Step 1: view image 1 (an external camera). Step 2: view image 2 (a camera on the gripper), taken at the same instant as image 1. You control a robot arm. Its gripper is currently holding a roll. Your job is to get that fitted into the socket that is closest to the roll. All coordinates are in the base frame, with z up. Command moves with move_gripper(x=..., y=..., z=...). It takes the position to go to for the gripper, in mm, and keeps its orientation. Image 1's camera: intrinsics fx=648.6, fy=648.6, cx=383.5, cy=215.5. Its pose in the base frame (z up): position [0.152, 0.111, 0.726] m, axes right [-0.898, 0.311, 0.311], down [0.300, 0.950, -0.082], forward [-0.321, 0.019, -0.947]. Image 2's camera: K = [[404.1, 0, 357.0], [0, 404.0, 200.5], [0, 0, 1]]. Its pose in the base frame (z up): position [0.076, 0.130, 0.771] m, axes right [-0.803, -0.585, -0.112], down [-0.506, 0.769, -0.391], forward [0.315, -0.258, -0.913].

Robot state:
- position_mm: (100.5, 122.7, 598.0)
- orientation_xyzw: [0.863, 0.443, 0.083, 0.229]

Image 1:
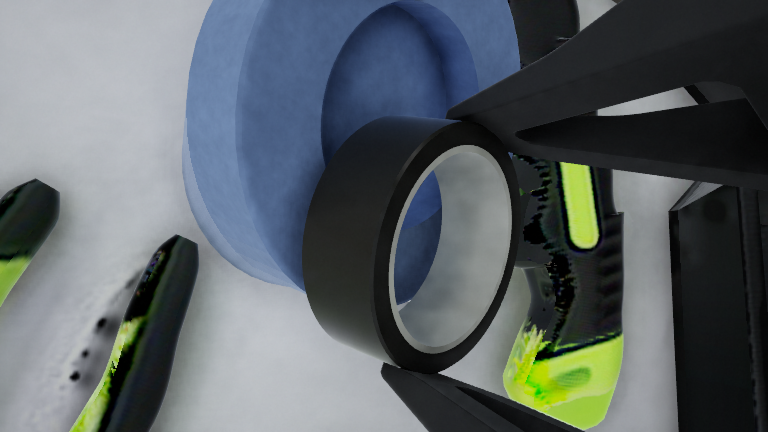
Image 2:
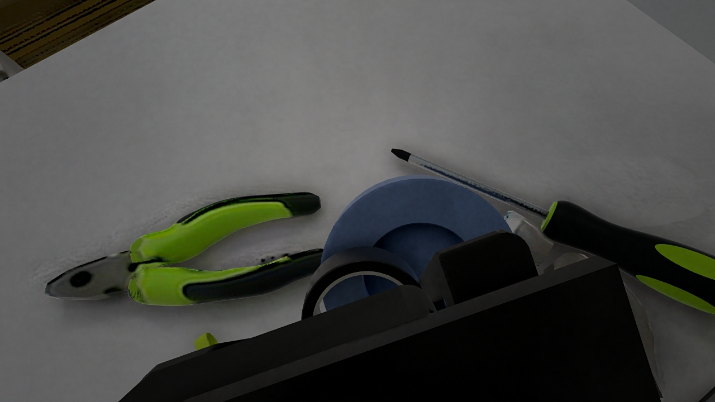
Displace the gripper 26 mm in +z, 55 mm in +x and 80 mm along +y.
move_gripper(x=155.5, y=202.7, z=624.0)
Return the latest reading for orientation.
[0.863, 0.443, 0.083, 0.229]
